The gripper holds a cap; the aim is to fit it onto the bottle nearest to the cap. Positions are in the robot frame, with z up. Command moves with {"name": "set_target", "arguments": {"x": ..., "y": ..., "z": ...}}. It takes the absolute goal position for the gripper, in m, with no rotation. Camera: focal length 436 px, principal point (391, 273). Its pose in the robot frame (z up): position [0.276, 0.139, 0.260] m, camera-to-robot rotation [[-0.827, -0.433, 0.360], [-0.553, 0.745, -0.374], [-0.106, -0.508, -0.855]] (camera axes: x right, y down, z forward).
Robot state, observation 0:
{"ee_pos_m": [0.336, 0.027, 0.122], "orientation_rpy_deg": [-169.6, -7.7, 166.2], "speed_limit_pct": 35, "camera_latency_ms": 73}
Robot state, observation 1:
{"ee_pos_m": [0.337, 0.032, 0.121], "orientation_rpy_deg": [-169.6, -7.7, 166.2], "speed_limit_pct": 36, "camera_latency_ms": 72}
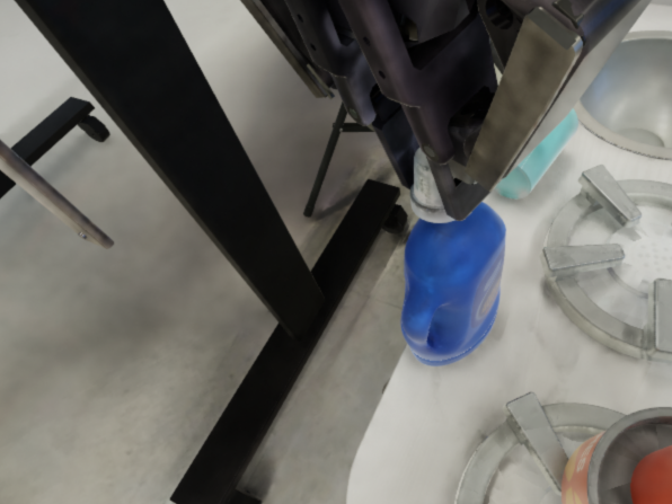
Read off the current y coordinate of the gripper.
0.032

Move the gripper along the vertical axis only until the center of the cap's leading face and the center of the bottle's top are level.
{"name": "set_target", "arguments": {"x": 0.337, "y": 0.032, "z": 0.114}}

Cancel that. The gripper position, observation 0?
[0.336, 0.027, 0.122]
